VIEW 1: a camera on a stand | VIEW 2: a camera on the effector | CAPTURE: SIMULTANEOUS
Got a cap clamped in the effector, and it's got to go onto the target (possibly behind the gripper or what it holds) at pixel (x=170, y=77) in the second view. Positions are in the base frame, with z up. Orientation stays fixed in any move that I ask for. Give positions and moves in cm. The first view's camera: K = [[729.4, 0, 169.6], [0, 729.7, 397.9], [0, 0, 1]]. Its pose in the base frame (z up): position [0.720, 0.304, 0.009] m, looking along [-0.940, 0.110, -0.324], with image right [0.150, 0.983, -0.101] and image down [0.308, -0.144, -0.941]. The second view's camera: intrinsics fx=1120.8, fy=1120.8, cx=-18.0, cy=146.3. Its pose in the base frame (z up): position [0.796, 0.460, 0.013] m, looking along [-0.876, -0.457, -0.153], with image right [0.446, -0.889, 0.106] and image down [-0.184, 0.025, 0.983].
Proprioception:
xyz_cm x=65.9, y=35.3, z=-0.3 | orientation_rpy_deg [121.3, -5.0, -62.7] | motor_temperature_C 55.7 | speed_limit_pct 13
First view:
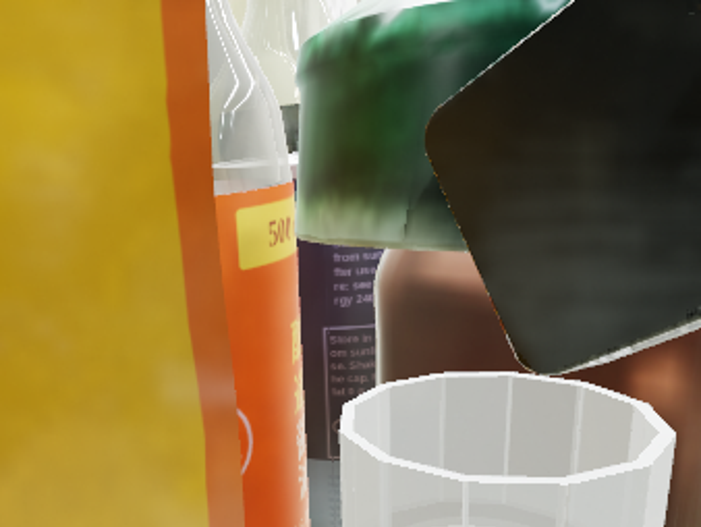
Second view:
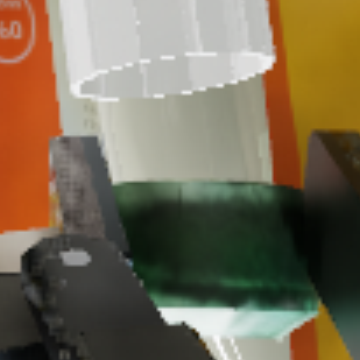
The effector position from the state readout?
x=65.9, y=35.3, z=-0.3

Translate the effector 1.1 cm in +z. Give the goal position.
x=65.9, y=35.3, z=0.8
